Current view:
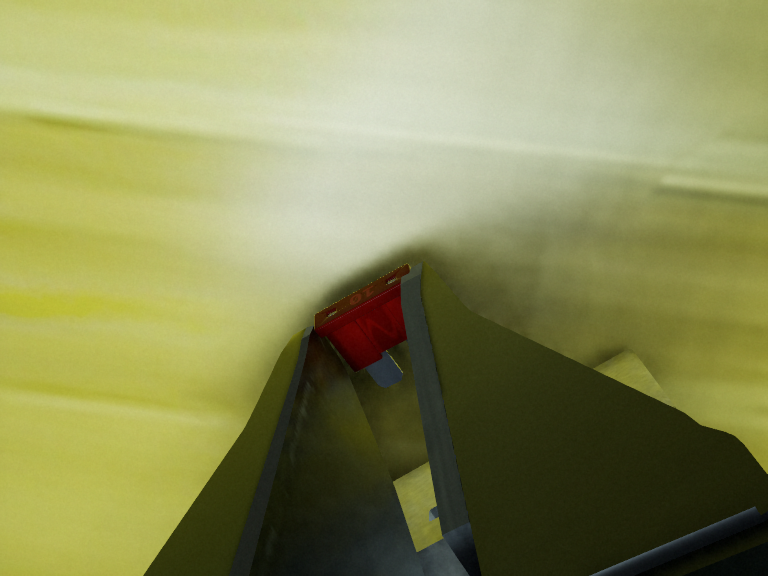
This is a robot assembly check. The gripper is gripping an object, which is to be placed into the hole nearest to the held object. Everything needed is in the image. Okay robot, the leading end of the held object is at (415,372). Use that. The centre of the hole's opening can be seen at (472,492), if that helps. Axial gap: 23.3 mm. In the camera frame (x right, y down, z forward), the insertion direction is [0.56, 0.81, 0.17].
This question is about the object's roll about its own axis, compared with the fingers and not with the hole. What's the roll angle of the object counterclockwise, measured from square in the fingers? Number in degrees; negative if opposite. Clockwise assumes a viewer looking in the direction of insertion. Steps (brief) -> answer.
Across its leading end, its midline runs from (382,389) to (449,354)
Square in the fingers, that would run from (382,389) to (449,354)
So it's rolled about 0°
=> 0
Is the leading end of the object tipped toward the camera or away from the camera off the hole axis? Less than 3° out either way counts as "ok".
Away
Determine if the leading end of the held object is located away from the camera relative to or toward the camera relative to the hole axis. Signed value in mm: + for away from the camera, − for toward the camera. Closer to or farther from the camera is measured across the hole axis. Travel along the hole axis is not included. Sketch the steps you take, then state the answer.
Leading end at (415,372), hole at (472,492)
Gap along the axis ≈ 23.3 mm
Pushed straight in, it lands at (483,469)
Its miss has a component of 12.8 px away from the camera
Scale that way ≈ 2.47 px/mm
Offset = 12.8 / 2.47 = 5.2 mm
=> 5.2
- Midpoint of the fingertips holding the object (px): (398,353)
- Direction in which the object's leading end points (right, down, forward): [0.51, 0.72, 0.47]
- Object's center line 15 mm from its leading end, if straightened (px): (370,306)
